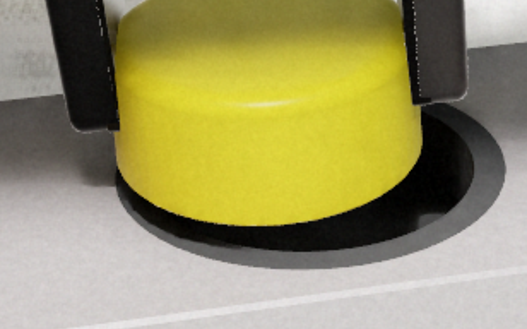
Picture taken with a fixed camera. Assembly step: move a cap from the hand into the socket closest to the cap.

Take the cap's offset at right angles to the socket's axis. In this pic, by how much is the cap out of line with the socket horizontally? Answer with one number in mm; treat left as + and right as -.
+5.3 mm
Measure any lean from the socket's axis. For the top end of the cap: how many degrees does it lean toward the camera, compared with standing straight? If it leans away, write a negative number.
+2°
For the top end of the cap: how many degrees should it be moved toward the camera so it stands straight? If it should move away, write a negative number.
-2°
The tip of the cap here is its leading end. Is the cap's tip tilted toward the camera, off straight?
No.
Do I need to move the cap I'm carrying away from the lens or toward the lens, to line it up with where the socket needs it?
I need to move it away from the lens.
